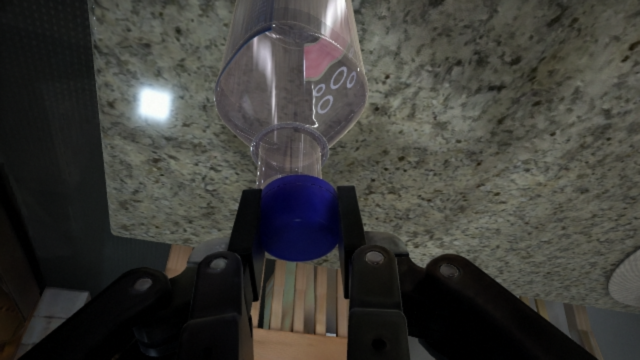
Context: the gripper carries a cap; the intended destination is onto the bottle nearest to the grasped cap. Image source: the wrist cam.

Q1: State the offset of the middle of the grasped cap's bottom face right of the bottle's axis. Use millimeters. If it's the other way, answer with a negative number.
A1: 3.8
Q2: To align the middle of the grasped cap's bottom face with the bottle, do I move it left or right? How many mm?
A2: Left, 3.8 mm
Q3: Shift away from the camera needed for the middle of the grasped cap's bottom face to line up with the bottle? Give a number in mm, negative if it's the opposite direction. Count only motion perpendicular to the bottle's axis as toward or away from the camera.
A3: -2.7
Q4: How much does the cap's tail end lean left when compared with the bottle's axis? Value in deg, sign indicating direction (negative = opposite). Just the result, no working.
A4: 0
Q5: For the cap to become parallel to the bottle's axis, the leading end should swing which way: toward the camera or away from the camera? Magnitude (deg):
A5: Toward, 1°
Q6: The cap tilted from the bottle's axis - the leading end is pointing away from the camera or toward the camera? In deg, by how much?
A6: Away, 1°
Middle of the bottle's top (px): (289, 192)
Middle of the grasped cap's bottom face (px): (299, 200)
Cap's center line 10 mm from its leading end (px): (299, 221)
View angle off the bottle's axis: 52°
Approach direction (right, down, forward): [-0.03, -0.77, 0.64]
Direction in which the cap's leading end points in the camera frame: [-0.04, -0.75, 0.66]
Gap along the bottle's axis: 1.5 mm
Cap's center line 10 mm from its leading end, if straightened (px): (298, 222)
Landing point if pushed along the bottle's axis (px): (299, 197)
